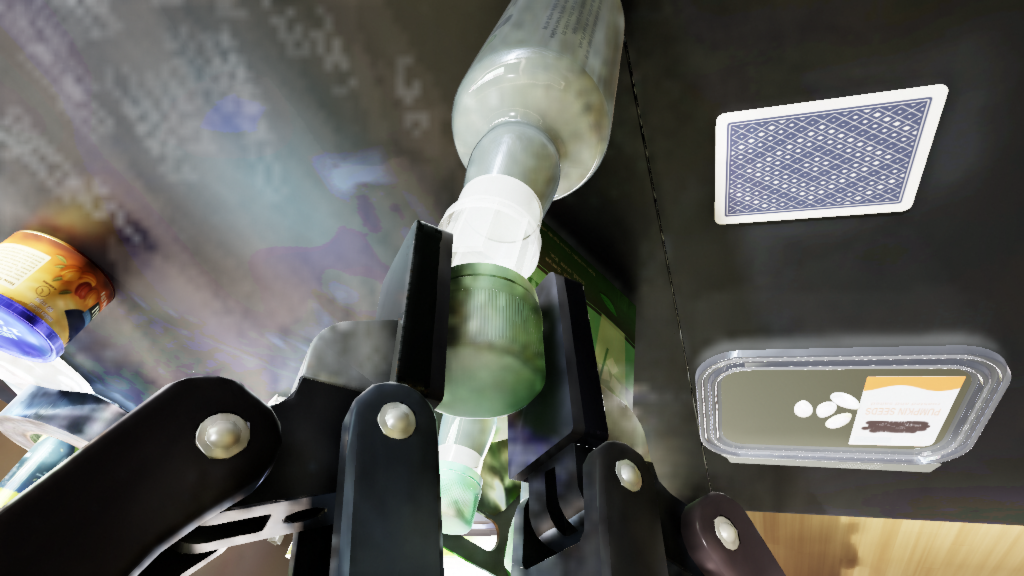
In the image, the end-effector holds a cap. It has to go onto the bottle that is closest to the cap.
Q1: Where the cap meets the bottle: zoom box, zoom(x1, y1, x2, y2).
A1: zoom(420, 210, 630, 420)
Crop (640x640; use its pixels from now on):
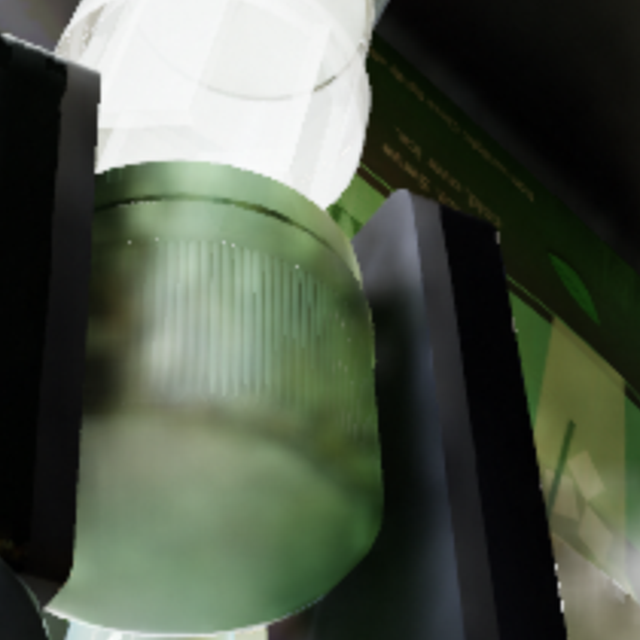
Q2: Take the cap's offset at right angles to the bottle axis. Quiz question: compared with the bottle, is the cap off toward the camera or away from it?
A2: Away from it
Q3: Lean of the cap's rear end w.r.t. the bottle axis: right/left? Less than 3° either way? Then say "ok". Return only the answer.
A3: Right
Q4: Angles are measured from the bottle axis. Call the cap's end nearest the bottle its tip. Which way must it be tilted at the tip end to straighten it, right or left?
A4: right
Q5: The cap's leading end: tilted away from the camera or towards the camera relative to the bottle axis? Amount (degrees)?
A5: Away, 4°
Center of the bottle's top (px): (169, 216)
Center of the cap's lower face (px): (180, 291)
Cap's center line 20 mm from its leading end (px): (176, 535)
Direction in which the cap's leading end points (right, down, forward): [-0.03, -0.71, 0.70]
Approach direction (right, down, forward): [0.20, -0.70, 0.69]
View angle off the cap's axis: 47°
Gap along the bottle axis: 5.1 mm
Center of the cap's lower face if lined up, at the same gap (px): (150, 267)
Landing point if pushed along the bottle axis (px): (197, 239)
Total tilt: 13°
